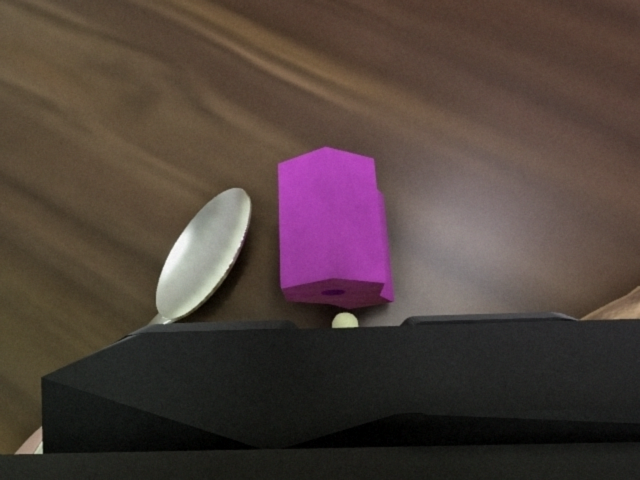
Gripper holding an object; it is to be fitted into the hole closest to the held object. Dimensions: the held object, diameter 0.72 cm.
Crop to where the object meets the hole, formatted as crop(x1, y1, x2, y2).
crop(290, 240, 390, 340)
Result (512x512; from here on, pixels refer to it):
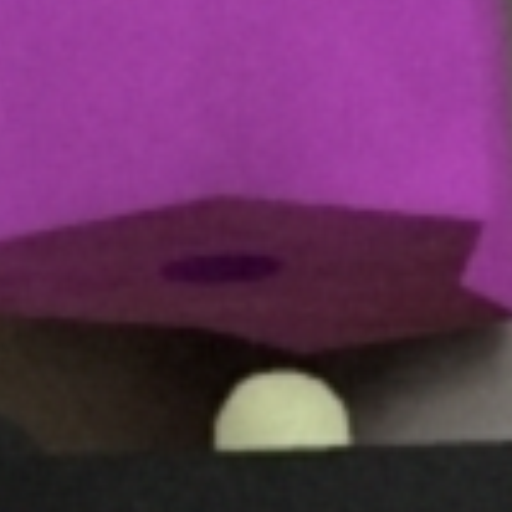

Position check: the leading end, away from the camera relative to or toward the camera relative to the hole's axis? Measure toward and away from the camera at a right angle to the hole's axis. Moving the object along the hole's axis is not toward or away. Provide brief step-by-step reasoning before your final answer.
Leading end at (280, 390), hole at (221, 269)
Gap along the axis ≈ 9.2 mm
Pushed straight in, it lands at (270, 231)
Its miss has a component of 34.7 px toward the camera
Scale that way ≈ 3.98 px/mm
Offset = 34.7 / 3.98 = 8.7 mm
So: toward

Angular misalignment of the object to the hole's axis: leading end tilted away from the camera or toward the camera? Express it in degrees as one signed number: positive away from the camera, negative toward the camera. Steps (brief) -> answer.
If it were straight, the object would be seen about 80° from end-on
It's seen about 59° from end-on
Its rear end leans 80 - 59 = 21° toward the camera, so its leading end points away from the camera
So: 21
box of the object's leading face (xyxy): [221, 358, 340, 421]
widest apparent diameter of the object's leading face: 120 px
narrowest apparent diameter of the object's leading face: 62 px
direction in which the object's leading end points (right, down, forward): [0.00, -0.76, 0.65]
